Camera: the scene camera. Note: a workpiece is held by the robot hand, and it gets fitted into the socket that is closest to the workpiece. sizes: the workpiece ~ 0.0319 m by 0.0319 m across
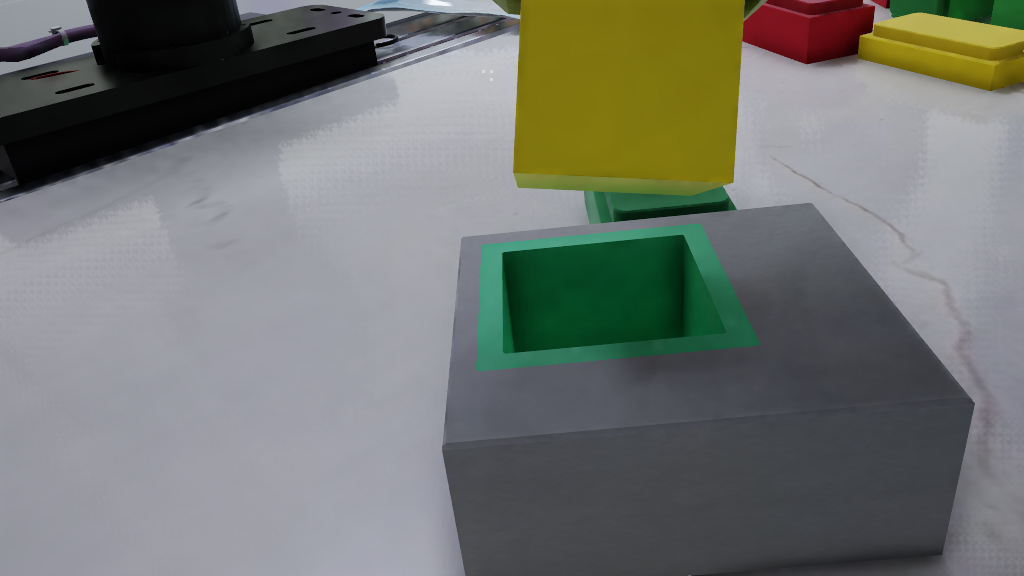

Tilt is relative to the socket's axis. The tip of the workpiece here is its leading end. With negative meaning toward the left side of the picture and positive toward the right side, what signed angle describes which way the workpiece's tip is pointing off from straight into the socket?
-6°

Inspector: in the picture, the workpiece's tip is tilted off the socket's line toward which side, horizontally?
Left

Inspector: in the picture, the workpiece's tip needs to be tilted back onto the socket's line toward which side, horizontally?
Right

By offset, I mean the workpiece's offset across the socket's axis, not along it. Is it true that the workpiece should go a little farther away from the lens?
Yes

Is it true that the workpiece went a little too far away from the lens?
No

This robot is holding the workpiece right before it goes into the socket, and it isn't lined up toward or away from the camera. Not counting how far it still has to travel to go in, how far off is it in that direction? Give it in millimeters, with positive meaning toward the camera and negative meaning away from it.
+1.9 mm

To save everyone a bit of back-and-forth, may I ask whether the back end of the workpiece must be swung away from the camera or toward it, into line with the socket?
Toward

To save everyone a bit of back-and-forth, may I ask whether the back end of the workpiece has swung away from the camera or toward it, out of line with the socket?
Away

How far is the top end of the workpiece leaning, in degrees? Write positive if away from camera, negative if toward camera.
+27°

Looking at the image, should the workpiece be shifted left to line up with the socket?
Yes
